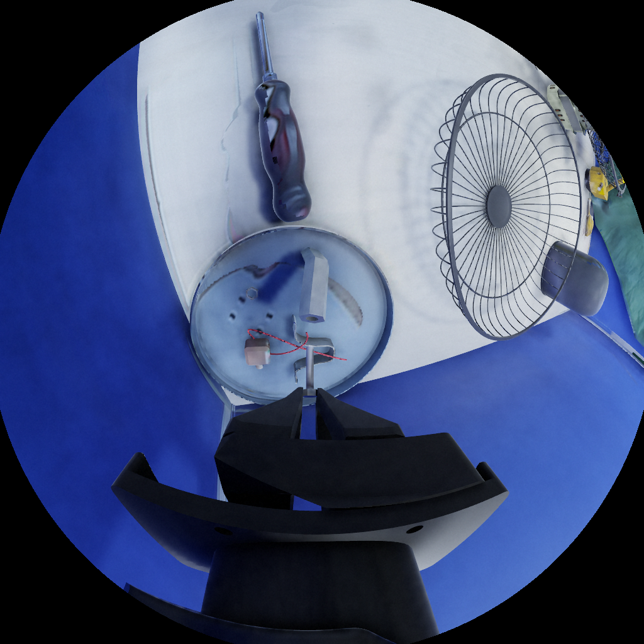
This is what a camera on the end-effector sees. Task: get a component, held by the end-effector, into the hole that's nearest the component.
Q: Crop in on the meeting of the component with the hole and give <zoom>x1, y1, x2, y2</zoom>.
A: <zoom>260, 300, 380, 420</zoom>
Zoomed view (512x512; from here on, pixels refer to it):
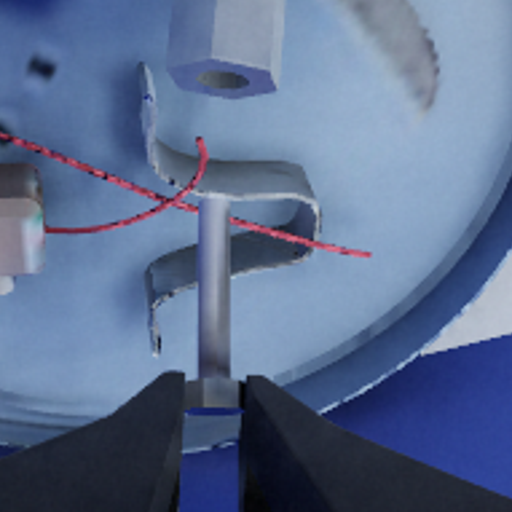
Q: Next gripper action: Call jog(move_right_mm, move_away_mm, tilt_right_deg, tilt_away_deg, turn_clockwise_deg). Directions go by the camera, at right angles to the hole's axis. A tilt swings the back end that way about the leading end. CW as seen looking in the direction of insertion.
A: jog(-0.4, -0.2, -5, 7, 0)
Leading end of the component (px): [213, 203]
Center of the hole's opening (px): [222, 80]
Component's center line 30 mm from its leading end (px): [214, 404]
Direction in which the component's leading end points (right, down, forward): [-0.02, -0.90, 0.44]
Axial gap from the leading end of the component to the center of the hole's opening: 19.3 mm
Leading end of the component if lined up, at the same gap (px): [211, 202]
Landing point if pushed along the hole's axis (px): [225, 81]
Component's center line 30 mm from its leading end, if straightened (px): [196, 405]
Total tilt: 9 degrees
